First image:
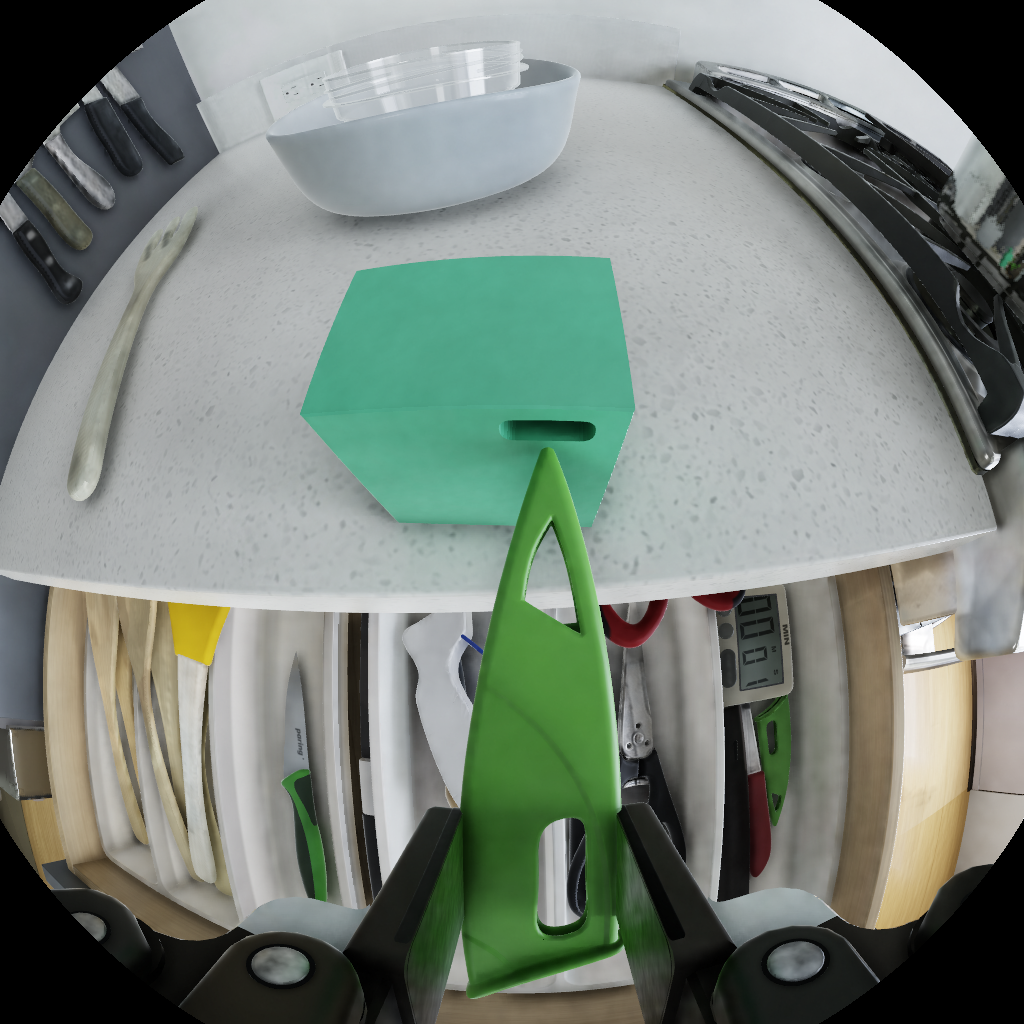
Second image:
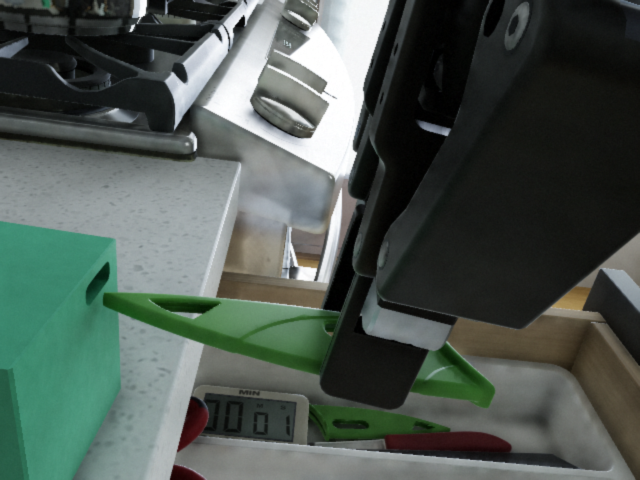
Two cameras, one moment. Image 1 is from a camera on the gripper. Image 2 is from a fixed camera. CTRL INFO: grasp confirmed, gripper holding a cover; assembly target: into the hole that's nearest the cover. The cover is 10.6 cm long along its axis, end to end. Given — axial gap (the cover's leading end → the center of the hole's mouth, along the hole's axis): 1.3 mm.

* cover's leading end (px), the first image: (547,452)
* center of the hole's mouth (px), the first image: (547,430)
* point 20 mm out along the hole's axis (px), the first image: (546,551)
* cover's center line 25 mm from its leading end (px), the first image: (544,600)
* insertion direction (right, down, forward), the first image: [0.04, -0.94, 0.34]
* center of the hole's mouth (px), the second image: (98,283)
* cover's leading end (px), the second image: (103,298)
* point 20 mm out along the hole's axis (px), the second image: (173,294)
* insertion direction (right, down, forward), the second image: [-0.99, -0.15, -0.01]
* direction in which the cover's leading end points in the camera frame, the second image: [-0.98, -0.20, -0.03]
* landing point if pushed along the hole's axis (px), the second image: (99,298)
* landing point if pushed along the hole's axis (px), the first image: (547,445)
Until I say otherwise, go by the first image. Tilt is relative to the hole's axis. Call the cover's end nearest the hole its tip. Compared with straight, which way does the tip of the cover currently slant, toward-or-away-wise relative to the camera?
Toward the camera
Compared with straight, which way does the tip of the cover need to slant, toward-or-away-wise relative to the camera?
Away from the camera
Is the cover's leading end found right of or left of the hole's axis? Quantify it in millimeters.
0 mm
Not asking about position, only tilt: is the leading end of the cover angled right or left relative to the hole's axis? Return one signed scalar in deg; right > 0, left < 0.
0
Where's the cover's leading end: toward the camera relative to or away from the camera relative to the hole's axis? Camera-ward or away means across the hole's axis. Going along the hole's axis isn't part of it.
away
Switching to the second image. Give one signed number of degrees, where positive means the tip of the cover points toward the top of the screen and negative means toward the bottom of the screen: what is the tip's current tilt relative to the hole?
3
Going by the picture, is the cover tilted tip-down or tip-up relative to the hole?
tip-up
